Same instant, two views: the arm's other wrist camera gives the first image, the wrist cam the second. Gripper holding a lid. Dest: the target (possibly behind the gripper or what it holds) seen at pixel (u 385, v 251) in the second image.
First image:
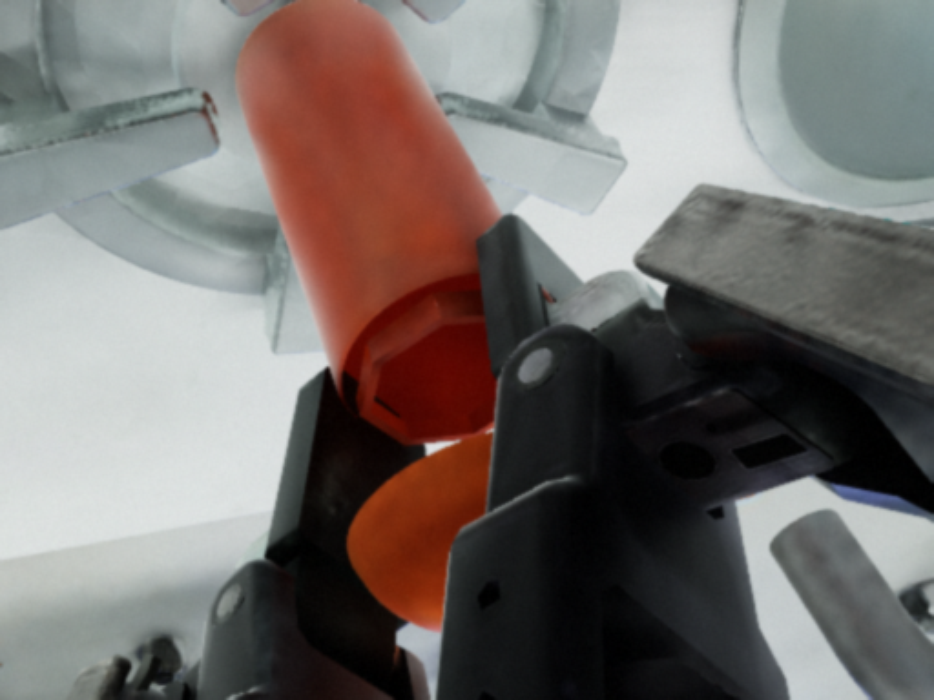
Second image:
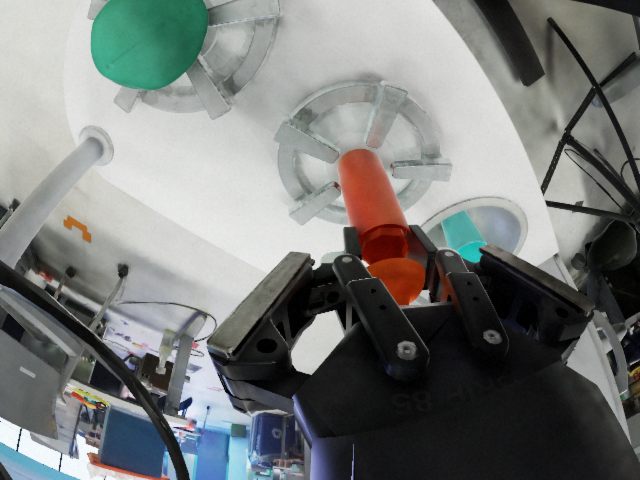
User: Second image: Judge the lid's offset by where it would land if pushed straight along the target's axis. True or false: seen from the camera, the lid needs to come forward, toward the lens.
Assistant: False

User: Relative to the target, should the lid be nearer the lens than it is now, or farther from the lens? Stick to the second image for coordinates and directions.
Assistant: Farther

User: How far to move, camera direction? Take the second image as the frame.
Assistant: 4 mm away from the camera.
